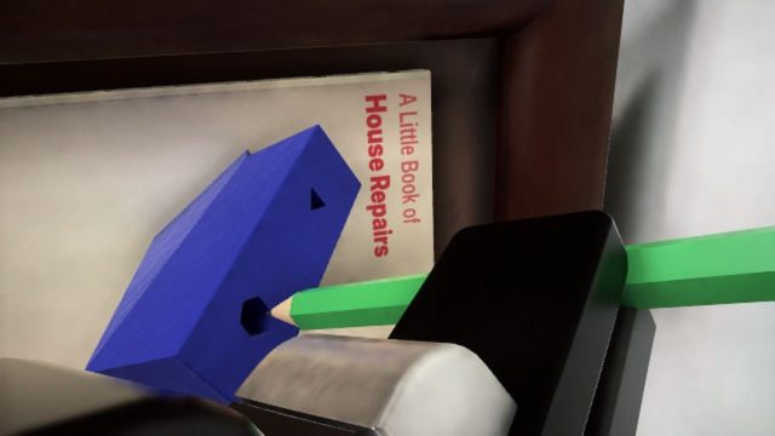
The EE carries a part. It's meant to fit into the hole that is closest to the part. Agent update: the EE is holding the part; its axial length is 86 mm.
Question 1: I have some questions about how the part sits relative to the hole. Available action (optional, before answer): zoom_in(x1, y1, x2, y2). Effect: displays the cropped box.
zoom_in(190, 200, 380, 390)
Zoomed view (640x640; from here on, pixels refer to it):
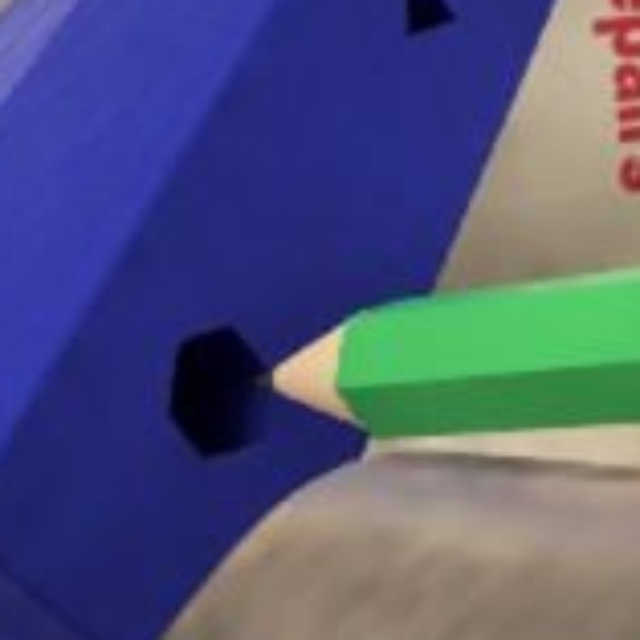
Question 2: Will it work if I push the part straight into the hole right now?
No. Swing the part's tail end 5° toward the top of the picture and 8° further from the camera, pivoting on its leading end. Move the part 2 mm further from the camera. Then push it straight in.
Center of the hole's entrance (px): [221, 395]
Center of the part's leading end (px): [258, 381]
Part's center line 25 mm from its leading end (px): [570, 350]
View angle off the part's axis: 38°
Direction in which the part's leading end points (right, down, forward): [-0.77, 0.18, 0.61]
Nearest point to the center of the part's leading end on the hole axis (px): [279, 381]
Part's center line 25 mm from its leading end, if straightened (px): [604, 301]
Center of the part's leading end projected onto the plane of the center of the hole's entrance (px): [199, 395]
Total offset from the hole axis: 2 mm
